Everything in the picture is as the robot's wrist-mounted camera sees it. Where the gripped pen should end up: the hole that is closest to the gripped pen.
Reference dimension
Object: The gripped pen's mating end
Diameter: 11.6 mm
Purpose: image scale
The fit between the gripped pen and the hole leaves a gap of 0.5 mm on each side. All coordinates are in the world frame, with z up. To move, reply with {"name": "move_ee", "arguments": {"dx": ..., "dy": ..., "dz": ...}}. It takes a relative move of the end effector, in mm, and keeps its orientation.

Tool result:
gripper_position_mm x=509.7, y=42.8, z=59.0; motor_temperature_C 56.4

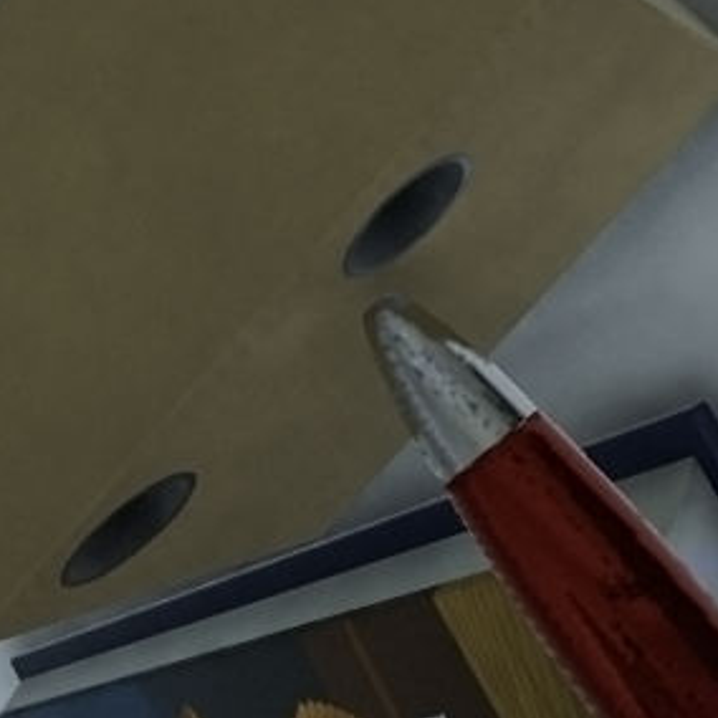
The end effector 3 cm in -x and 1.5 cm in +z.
{"name": "move_ee", "arguments": {"dx": -30.0, "dy": 0.0, "dz": 15.0}}

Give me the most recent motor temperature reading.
56.4 C
